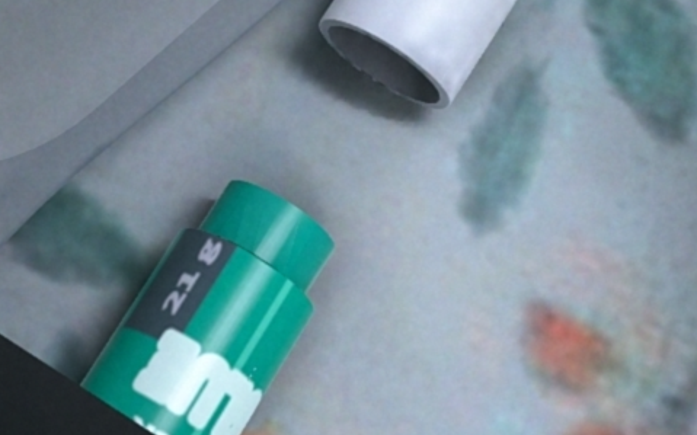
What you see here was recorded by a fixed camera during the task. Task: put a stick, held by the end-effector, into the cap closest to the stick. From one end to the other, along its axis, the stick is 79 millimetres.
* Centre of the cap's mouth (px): (383, 65)
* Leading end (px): (281, 215)
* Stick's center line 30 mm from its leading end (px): (178, 380)
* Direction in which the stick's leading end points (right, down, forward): [0.49, -0.81, 0.32]
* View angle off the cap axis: 75 deg
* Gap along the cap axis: 2.8 cm
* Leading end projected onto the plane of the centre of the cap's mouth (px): (378, 67)
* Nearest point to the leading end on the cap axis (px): (286, 214)

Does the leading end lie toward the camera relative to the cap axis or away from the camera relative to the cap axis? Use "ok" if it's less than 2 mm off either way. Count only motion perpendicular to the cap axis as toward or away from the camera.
Away

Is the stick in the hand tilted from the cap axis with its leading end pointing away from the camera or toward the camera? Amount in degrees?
Away, 6 deg

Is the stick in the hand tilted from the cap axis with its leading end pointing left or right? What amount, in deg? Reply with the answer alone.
Left, 1 deg
